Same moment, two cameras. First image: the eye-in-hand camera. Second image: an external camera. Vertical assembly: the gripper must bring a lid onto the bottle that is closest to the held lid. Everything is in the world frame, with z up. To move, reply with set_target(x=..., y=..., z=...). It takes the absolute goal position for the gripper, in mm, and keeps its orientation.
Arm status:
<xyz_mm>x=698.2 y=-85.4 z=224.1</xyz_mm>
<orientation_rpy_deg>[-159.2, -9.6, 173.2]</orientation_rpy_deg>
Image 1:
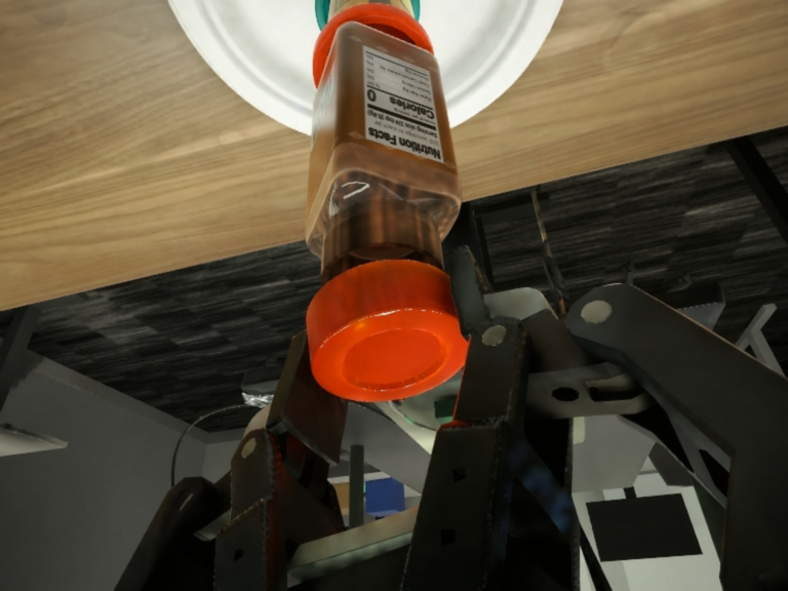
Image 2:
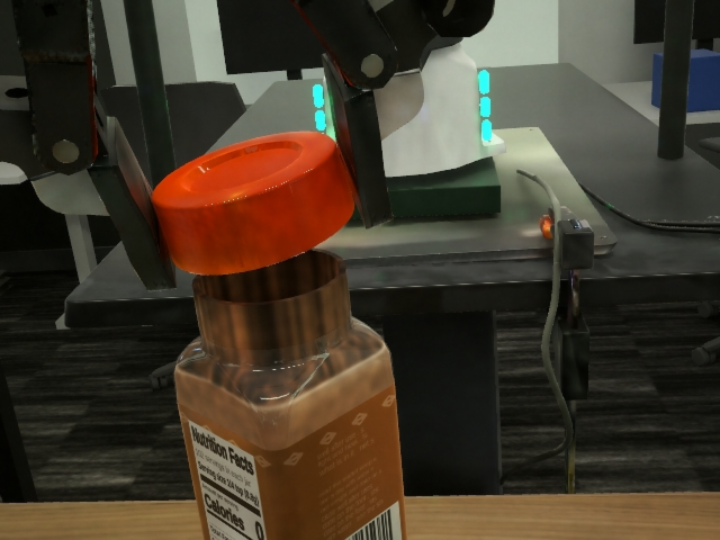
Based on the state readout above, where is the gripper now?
x=698.2 y=-85.4 z=224.1
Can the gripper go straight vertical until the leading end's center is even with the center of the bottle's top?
set_target(x=698.2, y=-85.4, z=212.9)
